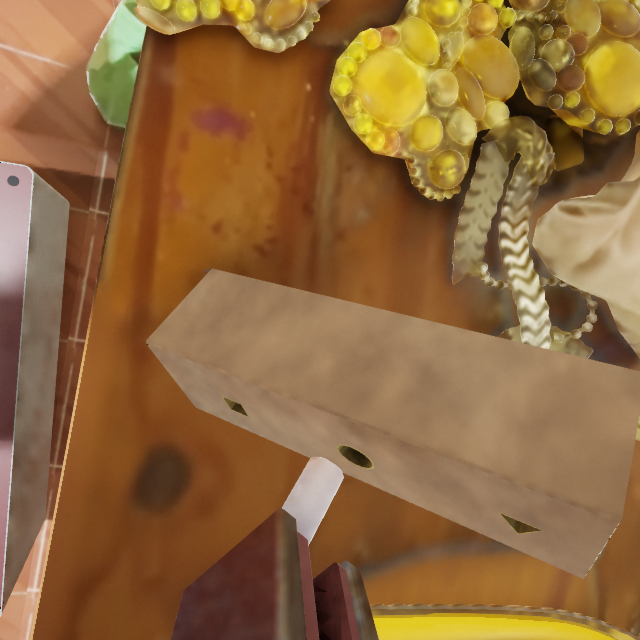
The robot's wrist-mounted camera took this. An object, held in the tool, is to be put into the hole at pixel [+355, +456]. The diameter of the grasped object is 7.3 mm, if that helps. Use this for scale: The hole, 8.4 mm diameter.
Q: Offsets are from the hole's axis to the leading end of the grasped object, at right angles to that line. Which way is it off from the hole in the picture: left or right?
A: Left
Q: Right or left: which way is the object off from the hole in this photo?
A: It's off to the left.
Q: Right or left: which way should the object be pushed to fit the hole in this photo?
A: It should be pushed to the right.
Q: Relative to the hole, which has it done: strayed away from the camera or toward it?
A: toward
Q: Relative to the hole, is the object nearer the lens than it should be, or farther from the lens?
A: Nearer
